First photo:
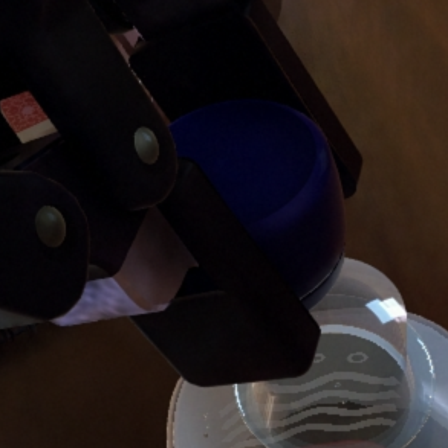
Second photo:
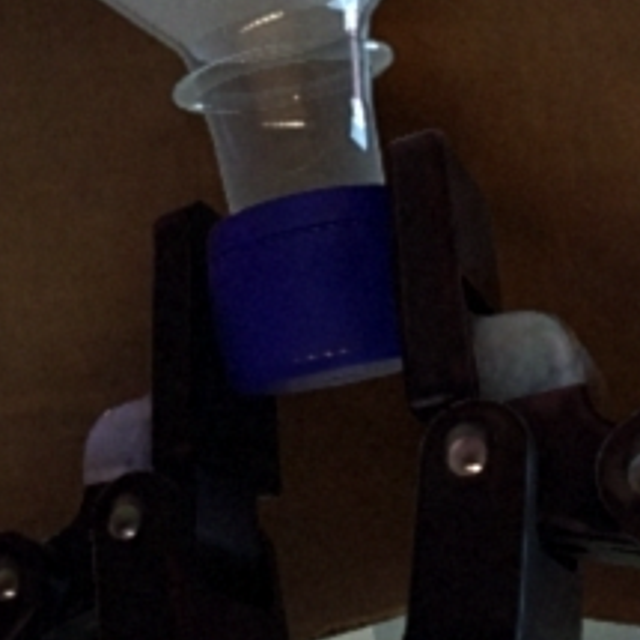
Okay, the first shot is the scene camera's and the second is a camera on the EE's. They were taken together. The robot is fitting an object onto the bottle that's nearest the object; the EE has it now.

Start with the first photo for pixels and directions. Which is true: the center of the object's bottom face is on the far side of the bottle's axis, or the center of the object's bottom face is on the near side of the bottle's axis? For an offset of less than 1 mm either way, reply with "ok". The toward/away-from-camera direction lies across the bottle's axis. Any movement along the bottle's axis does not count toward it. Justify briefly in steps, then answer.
The first photo: leading end at (252, 261), bottle at (329, 316)
The second photo: leading end at (311, 215), bottle at (307, 199)
Let g be the gap along the axis, d the offset away from the first photo's camera, and s the offset to the right in the first photo
s ≈ -10.9 mm
In the first photo it looks 9.0 mm out along the axis: 0.54 g + 0.84 d + 0.06 s = 9.0
In the second photo it looks 2.2 mm out along the axis: 0.99 g - 0.08 d + 0.09 s = 2.2
Solving: g = 3.9 mm, d = 9.0 mm
Answer: far side

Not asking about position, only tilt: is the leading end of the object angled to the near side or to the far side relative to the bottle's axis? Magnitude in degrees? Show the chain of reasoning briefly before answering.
If it were straight, the object would be seen about 36° from end-on
It's seen about 41° from end-on
Its back end leans 41 - 36 = 5° to the far side, so its leading end points to the near side
Answer: near side, 5 degrees

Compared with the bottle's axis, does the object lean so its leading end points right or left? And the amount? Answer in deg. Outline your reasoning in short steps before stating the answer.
Leading end at (252, 261)
20 mm back along its center line: (227, 171)
If it were straight, that would be at (241, 177)
The difference has a component of 13.7 px left
At about 7.16 px/mm, that's 13.7 / 7.16 = 1.9 mm
Its back end leans asin(1.9 / 20) = 5° that way, so its leading end points right
Answer: right, 5 degrees
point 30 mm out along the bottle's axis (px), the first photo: (324, 189)
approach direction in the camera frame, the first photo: [0.18, 0.57, 0.80]
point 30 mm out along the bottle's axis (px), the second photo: (346, 402)
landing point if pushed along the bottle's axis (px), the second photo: (305, 187)
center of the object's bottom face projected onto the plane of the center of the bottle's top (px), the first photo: (254, 276)
